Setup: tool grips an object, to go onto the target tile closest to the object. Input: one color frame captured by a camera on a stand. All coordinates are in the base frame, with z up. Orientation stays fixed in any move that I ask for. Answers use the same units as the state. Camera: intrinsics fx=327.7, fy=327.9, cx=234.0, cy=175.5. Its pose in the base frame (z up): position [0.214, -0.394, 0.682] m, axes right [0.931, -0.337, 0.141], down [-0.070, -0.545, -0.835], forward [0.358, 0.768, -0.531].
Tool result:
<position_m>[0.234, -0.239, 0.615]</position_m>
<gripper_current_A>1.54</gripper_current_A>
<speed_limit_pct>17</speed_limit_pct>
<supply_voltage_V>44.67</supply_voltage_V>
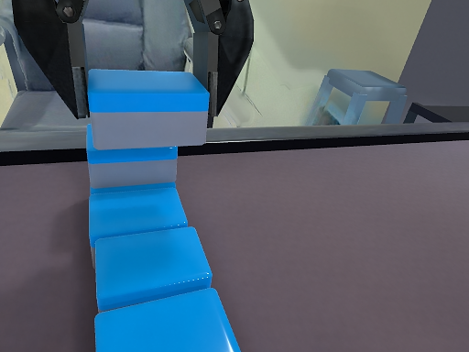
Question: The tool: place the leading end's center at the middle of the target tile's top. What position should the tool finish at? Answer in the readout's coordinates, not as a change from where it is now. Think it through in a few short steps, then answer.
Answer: Now at [0.234, -0.239, 0.615]
Move by [-0.006, -0.002, -0.046]
x: 0.234 - 0.006 = 0.228
y: -0.239 - 0.002 = -0.241
z: 0.615 - 0.046 = 0.569
Answer: [0.228, -0.241, 0.569]
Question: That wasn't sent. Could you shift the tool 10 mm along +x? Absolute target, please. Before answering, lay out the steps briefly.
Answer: Now at [0.234, -0.239, 0.615]
Move by [0.010, 0.000, 0.000]
x: 0.234 + 0.010 = 0.244
y: -0.239 + 0.000 = -0.239
z: 0.615 + 0.000 = 0.615
Answer: [0.244, -0.239, 0.615]
